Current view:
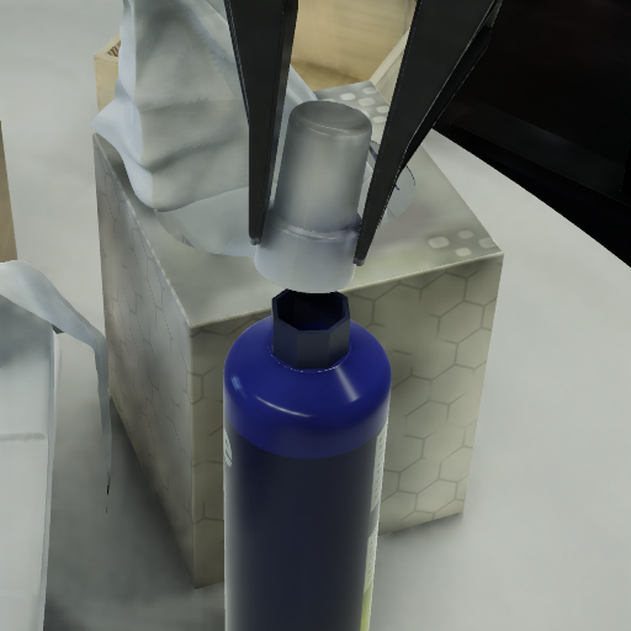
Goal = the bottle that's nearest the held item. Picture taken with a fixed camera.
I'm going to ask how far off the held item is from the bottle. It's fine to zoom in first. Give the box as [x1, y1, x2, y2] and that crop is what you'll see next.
[140, 110, 510, 480]
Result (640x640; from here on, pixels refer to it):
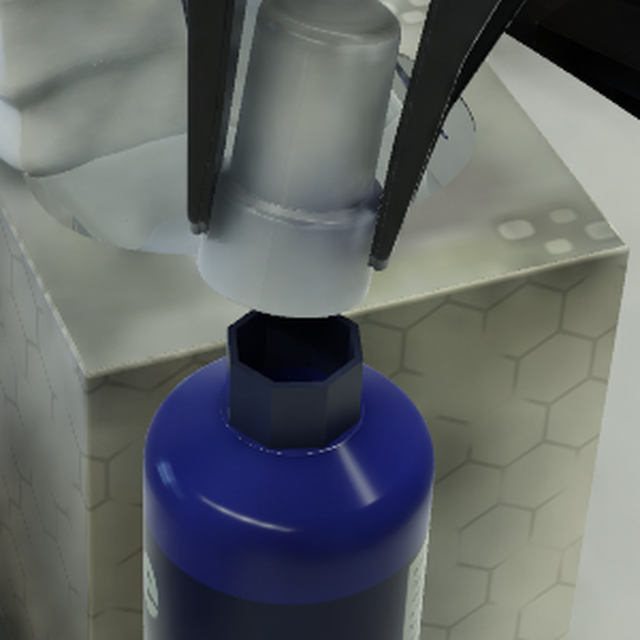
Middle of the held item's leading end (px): [283, 275]
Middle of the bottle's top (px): [294, 343]
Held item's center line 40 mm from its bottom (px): [321, 53]
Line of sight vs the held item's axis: 62°
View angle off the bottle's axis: 49°
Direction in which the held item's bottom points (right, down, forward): [-0.16, 0.86, 0.49]
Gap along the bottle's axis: 10 mm
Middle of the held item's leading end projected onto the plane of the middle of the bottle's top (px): [281, 324]
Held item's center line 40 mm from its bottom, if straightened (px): [290, 74]
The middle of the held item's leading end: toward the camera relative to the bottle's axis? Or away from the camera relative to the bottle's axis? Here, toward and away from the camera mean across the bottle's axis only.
Away
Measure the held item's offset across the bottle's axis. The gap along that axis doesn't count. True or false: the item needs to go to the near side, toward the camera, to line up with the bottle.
True
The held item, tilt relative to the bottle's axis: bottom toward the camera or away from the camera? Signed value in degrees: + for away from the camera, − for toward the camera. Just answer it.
-11
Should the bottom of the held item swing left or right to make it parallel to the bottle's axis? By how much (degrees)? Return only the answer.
Right, 7°
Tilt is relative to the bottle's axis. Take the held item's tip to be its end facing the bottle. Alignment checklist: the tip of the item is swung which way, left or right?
left
